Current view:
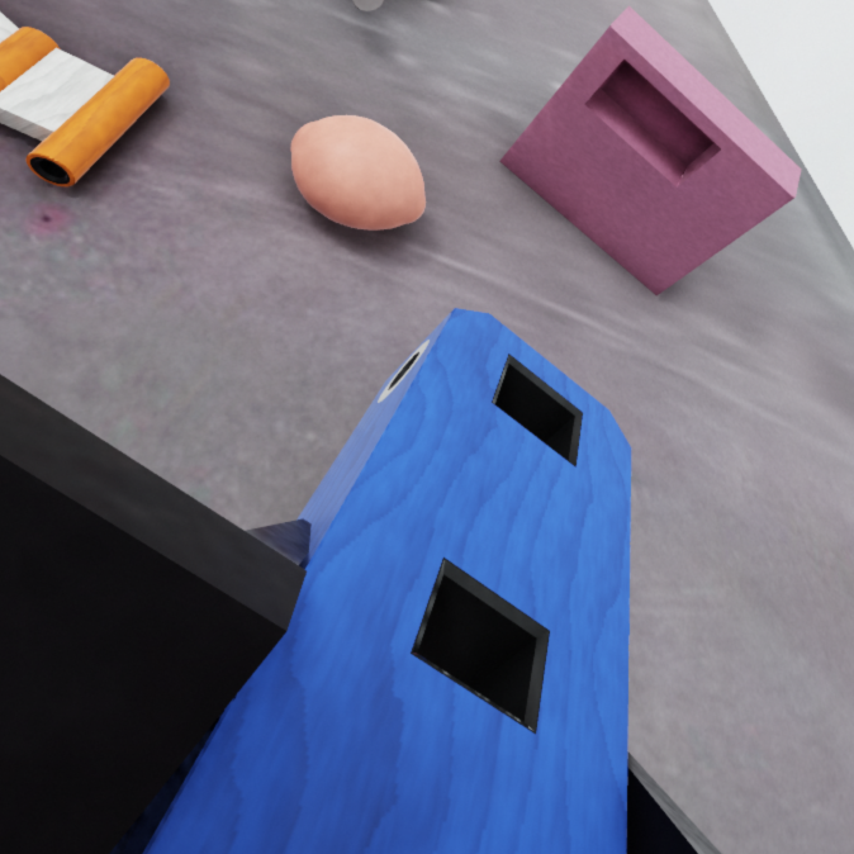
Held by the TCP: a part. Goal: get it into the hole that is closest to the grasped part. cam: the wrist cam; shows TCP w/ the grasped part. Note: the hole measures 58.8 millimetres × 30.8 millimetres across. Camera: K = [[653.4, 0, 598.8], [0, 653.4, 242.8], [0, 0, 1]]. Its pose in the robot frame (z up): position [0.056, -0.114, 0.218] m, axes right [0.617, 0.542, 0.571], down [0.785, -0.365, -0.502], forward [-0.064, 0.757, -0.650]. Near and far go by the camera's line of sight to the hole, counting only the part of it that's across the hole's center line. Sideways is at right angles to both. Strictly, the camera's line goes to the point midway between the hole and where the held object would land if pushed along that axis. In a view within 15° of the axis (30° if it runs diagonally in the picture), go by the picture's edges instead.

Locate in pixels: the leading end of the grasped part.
(515, 396)

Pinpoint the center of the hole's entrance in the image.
(651, 126)

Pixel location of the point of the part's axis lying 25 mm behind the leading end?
(496, 461)

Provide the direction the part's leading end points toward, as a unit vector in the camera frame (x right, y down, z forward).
[0.05, -0.36, 0.93]

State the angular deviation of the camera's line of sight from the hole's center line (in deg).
31°

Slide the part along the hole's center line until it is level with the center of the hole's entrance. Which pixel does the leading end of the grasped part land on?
(675, 115)

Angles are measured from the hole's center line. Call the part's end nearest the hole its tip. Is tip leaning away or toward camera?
away

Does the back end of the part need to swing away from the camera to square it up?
Yes

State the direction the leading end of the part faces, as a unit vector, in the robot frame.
[-0.31, 0.87, -0.39]

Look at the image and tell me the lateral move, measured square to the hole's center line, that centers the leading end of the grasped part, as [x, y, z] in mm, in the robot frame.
[-3.6, -1.1, -12.2]

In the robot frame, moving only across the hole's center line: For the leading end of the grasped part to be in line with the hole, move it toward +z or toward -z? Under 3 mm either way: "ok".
-z

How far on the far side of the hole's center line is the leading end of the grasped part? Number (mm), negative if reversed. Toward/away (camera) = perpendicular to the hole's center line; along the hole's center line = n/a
-11.0

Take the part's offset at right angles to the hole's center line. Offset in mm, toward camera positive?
11.0 mm

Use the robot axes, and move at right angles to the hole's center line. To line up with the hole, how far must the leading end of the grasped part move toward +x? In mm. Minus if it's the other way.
-3.6

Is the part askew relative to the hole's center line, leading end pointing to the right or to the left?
left

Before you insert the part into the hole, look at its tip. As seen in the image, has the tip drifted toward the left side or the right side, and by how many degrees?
The left side, 7 degrees
